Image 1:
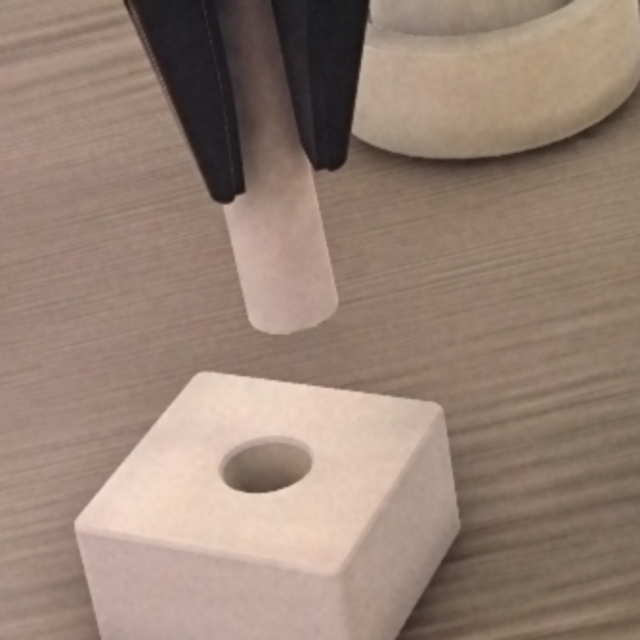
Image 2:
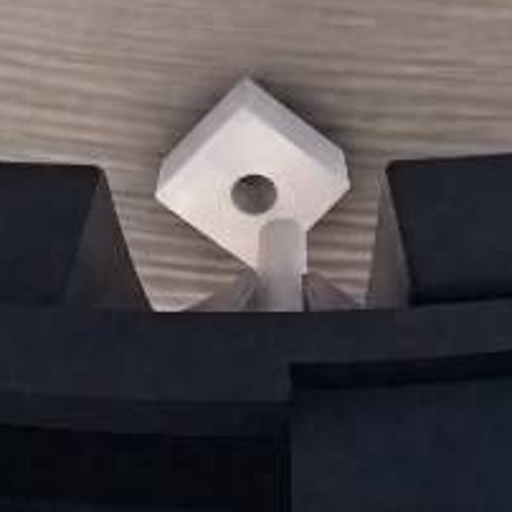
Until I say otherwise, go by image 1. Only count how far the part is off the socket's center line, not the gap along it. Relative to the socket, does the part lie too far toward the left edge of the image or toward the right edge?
It lies too far toward the right edge.
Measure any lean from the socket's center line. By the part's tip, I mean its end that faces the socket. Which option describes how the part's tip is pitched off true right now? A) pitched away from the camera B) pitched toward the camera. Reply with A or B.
B
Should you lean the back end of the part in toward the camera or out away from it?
toward
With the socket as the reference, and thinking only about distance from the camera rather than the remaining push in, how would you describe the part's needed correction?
Closer to the camera
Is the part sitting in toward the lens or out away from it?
out
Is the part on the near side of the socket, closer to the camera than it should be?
No
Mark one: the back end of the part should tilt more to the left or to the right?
right
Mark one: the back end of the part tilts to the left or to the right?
left
